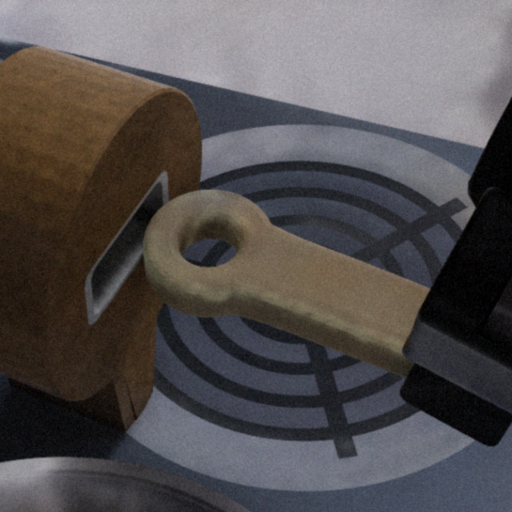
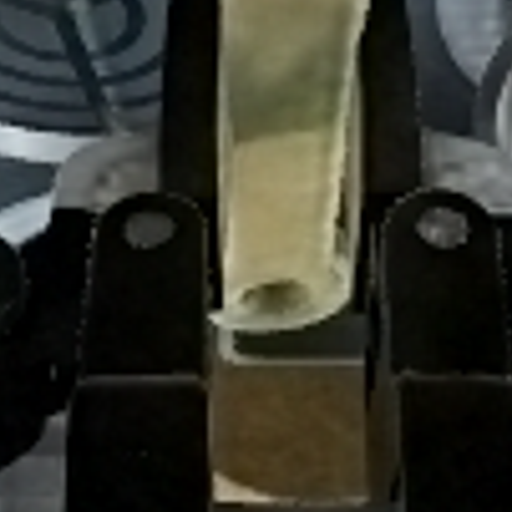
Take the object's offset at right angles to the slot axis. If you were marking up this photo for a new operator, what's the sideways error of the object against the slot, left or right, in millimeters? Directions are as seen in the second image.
Left, 8.7 mm
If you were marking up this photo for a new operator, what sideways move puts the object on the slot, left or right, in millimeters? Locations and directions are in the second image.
Right, 8.7 mm
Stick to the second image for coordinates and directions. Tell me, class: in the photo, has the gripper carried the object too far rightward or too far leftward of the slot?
It has carried it too far leftward.
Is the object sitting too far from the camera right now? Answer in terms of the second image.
Yes
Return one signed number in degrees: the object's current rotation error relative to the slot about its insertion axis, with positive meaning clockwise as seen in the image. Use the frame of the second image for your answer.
-7
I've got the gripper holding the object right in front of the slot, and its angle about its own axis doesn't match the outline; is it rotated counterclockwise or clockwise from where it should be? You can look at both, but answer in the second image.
It's rotated 7° counterclockwise from where it should be.
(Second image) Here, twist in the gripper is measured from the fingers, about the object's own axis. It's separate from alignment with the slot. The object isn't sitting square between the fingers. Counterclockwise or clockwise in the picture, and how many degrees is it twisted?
Counterclockwise, 7°
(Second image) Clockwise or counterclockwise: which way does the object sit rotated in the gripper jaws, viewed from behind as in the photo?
Counterclockwise
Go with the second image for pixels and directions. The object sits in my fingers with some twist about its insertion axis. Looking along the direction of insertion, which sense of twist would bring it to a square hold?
Clockwise
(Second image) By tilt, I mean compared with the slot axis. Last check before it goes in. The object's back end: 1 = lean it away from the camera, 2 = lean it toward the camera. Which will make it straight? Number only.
2
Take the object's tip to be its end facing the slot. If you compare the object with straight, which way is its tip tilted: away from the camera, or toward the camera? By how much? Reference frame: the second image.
Toward the camera, 4 degrees
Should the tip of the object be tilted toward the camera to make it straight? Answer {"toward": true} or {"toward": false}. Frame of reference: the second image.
{"toward": false}
